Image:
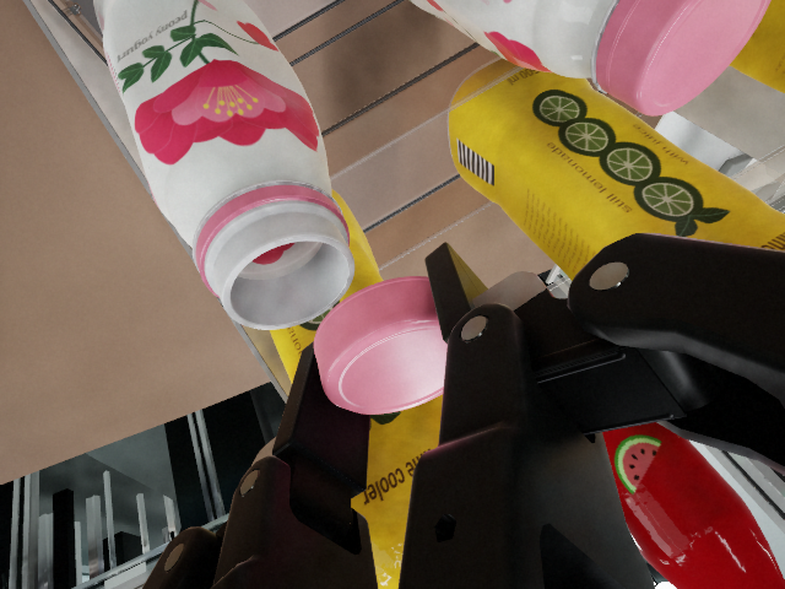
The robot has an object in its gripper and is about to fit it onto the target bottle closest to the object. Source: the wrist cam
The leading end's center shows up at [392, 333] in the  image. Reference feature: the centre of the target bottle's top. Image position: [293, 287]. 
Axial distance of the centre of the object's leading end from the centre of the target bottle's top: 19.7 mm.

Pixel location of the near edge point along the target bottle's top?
[265, 244]

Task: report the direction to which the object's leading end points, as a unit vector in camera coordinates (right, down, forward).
[-0.28, -0.71, 0.65]

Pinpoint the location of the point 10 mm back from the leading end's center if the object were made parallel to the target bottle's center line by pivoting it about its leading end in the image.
[410, 365]

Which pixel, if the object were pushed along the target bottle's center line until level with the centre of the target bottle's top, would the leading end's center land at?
[361, 278]

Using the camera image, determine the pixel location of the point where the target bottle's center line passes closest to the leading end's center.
[320, 348]

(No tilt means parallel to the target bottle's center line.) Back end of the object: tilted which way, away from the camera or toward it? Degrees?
Toward the camera, 7°

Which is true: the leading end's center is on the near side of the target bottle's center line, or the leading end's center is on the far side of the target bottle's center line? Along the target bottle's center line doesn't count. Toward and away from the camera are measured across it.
far side

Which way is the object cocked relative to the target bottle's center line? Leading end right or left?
right

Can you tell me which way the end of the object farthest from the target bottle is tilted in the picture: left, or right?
Left

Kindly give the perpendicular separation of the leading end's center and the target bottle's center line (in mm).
19.8 mm
